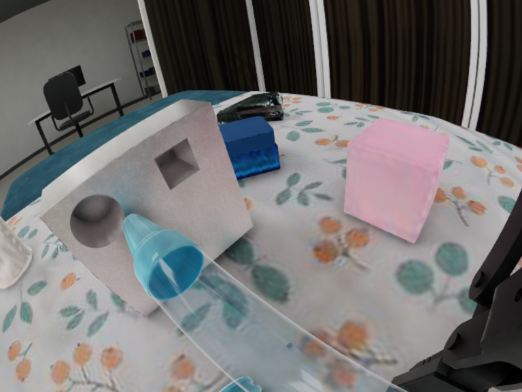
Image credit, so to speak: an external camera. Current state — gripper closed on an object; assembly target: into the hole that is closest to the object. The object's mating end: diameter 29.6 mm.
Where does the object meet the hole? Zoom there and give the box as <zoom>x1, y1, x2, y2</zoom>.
<zoom>40, 120, 270, 350</zoom>
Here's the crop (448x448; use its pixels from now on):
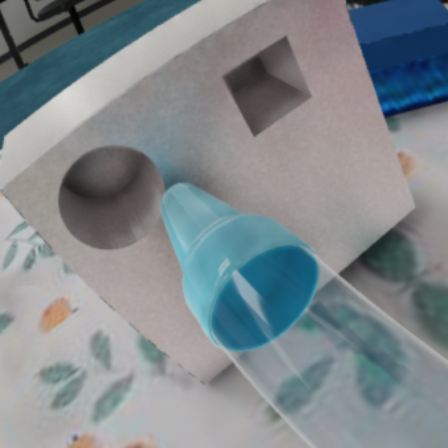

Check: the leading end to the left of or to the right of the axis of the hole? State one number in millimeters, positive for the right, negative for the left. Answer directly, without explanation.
+16.8

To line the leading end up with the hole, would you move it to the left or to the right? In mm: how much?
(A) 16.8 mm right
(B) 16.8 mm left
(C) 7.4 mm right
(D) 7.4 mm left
B

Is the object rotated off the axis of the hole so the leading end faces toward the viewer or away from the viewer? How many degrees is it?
Toward, 7°

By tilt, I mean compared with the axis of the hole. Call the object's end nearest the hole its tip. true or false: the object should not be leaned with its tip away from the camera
false

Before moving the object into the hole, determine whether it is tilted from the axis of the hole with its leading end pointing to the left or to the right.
Left

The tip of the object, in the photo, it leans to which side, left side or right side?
left

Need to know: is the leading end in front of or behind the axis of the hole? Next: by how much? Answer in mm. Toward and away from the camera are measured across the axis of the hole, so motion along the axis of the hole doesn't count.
Behind, 8.2 mm

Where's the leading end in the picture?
(178, 200)

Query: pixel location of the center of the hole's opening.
(112, 199)

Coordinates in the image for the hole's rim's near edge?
(88, 151)

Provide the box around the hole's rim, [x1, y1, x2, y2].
[58, 145, 165, 249]

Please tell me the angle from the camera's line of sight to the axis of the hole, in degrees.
28°

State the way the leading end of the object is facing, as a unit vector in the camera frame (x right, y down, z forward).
[-0.75, -0.41, 0.51]

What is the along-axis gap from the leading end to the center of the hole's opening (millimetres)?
3.7 mm

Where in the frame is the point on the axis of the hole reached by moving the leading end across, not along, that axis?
(114, 206)

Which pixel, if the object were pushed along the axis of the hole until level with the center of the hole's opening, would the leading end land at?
(174, 195)

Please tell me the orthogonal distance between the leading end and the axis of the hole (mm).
18.7 mm
